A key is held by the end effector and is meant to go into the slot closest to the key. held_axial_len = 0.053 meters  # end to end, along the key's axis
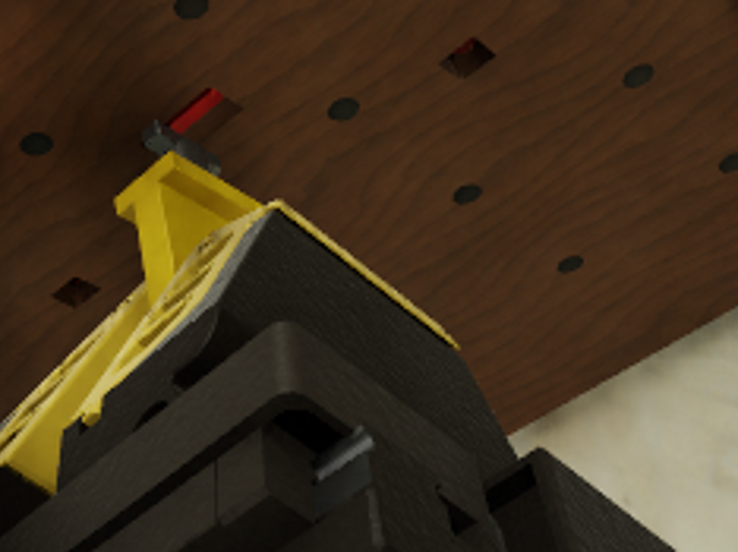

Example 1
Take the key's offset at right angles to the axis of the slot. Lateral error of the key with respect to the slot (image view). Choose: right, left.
Left
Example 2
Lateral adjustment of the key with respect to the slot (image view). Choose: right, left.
Right
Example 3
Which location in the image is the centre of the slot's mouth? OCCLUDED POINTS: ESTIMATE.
[191, 126]
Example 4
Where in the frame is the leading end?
[180, 144]
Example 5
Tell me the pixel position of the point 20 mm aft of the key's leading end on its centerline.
[197, 225]
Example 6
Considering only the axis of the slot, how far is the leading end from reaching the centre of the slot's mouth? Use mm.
4.0 mm
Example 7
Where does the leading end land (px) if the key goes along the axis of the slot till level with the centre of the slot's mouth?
[177, 128]
